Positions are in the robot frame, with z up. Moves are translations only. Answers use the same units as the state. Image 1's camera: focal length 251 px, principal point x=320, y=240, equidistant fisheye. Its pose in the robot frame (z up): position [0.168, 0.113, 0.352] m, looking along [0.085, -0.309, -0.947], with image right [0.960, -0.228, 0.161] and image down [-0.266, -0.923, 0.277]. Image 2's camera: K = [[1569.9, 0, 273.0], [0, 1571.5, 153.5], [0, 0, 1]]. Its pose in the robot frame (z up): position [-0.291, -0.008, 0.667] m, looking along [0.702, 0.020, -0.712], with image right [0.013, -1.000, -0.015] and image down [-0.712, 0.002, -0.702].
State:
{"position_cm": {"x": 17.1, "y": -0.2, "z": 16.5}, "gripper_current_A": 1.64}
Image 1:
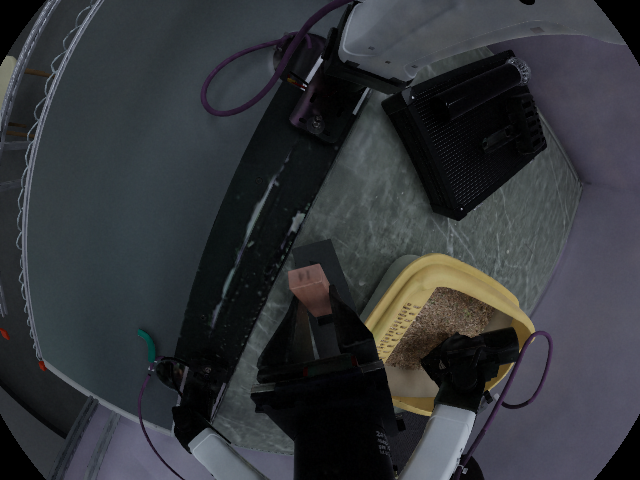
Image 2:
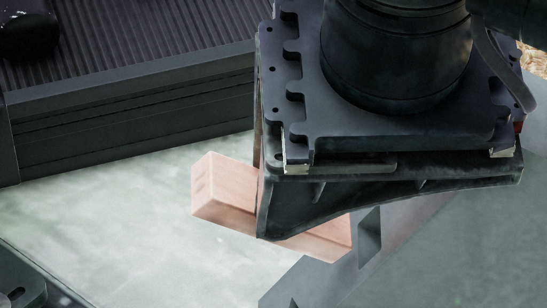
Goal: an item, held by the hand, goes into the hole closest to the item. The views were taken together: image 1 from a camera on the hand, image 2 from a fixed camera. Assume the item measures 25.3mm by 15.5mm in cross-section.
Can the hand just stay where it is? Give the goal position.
{"x": 17.1, "y": -0.2, "z": 16.5}
